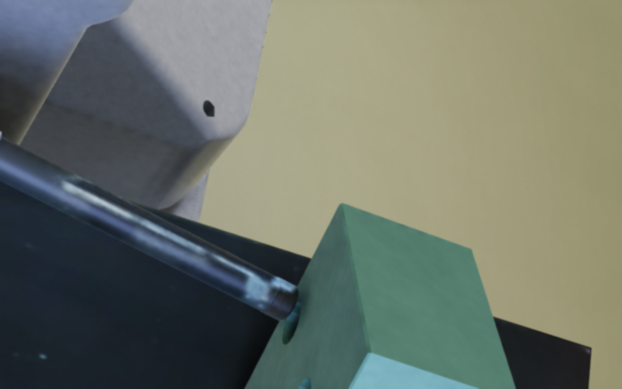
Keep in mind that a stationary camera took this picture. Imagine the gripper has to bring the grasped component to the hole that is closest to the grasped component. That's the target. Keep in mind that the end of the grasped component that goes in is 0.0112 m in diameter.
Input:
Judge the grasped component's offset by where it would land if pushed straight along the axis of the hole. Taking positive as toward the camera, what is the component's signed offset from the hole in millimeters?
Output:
+2.8 mm
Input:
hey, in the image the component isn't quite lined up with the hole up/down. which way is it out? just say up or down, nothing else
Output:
up
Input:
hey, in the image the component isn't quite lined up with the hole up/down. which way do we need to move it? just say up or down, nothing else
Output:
down
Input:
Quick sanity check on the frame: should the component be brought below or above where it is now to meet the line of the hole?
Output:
Below
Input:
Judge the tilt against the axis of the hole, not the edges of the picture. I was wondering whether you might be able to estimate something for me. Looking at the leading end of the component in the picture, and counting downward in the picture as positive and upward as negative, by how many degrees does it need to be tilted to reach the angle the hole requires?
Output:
-7°
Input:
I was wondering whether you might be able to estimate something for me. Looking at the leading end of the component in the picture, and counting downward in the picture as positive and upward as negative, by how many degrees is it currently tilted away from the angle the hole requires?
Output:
+7°
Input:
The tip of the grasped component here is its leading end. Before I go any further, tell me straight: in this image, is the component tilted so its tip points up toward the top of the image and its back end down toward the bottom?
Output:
No
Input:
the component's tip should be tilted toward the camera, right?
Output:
yes
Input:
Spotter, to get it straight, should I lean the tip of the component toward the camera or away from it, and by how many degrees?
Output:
Toward the camera, 7°
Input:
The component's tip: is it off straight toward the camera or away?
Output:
Away, by 7°.
